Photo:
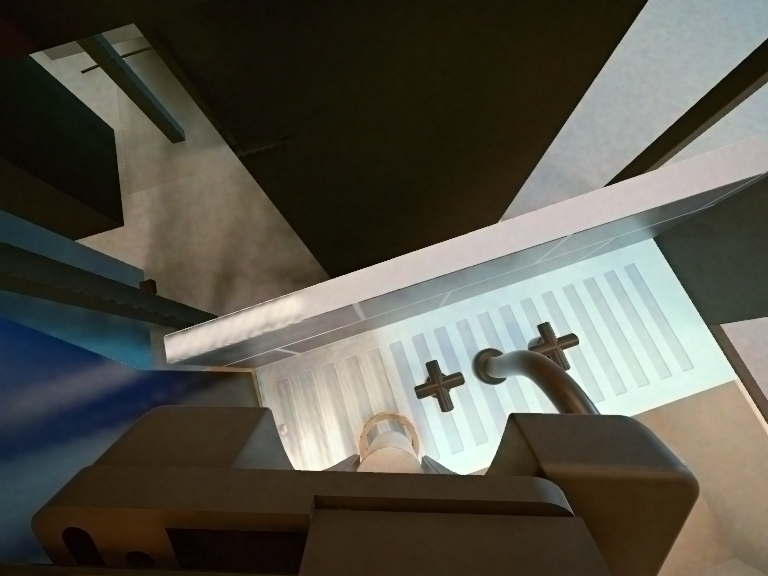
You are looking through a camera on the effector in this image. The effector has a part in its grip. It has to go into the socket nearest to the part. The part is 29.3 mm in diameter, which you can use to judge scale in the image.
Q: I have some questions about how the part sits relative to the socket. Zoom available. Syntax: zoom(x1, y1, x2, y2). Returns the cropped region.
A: zoom(310, 380, 450, 520)
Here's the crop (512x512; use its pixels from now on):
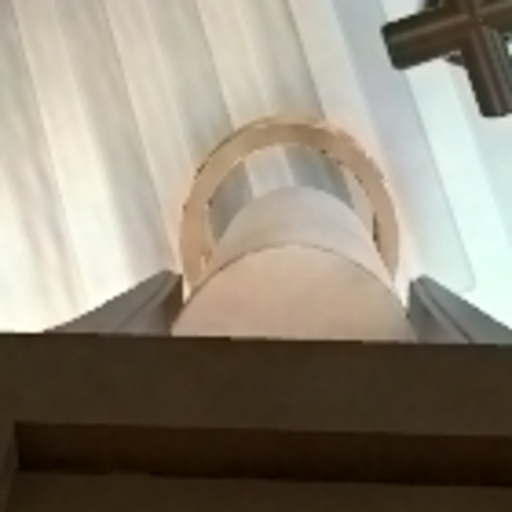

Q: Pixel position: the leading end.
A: (297, 276)

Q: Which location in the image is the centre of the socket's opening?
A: (289, 240)

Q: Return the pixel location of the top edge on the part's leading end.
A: (296, 186)

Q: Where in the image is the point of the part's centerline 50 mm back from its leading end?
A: (295, 329)

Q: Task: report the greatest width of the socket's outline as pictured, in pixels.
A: 194 px

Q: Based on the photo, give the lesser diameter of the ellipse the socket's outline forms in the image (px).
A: 176 px

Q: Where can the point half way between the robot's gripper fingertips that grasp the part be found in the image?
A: (285, 303)

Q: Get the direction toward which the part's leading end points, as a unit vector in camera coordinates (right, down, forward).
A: [0.02, 0.35, 0.94]

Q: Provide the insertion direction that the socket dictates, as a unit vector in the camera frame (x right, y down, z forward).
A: [0.03, 0.27, 0.96]

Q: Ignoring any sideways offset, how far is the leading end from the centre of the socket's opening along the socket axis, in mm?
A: Unclear when looking along the axis: roughly 0 to 16 mm. A look from the side would help.

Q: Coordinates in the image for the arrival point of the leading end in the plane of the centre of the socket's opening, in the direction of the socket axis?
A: (297, 268)

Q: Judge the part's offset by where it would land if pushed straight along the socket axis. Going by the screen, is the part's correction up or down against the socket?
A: The correction is up on the screen.

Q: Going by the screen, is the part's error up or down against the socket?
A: The error is down on the screen.

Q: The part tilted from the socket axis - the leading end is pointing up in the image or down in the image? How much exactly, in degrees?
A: Down, 5 deg

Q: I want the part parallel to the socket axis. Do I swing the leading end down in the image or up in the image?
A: Up

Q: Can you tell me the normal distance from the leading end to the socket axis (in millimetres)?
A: 5.0 mm
